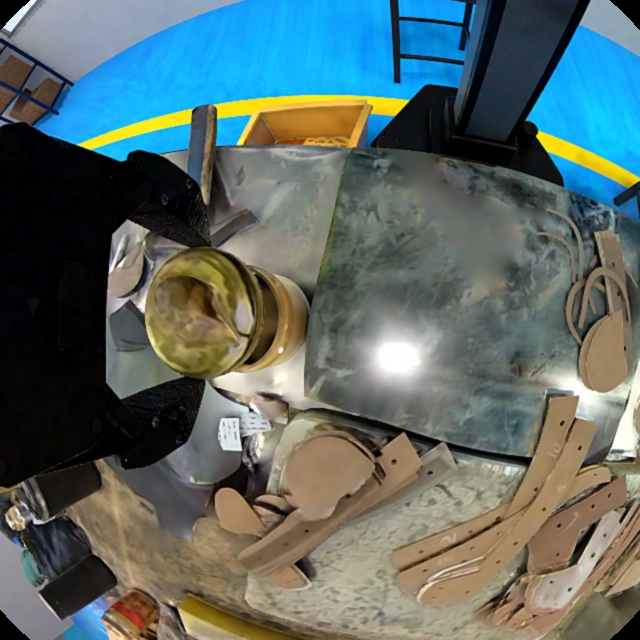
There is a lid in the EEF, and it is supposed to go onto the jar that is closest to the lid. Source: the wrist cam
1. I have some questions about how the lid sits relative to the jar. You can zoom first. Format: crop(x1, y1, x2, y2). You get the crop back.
crop(110, 180, 350, 420)
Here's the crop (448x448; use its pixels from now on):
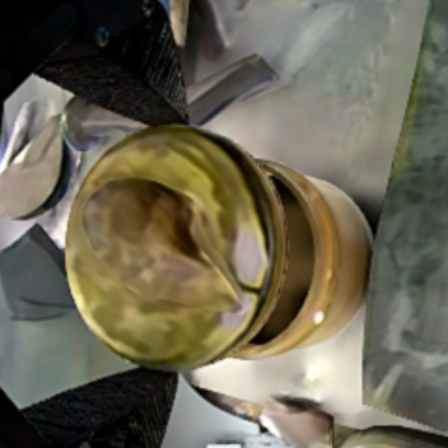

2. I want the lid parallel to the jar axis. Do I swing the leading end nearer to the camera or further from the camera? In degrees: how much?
7 deg nearer

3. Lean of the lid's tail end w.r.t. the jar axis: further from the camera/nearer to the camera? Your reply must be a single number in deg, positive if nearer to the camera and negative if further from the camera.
7

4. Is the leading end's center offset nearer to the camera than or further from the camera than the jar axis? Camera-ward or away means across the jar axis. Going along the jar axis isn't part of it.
Further

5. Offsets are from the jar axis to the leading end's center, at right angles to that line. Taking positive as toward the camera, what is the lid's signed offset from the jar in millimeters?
-4.2 mm

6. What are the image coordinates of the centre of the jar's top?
[226, 257]

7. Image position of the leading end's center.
[173, 247]

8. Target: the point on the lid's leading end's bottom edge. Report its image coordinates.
[171, 368]

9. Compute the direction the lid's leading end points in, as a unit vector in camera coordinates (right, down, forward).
[0.09, 0.00, 1.00]

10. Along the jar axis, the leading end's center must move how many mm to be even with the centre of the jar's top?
30.5 mm

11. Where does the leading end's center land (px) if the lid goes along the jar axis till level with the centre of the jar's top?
[217, 250]
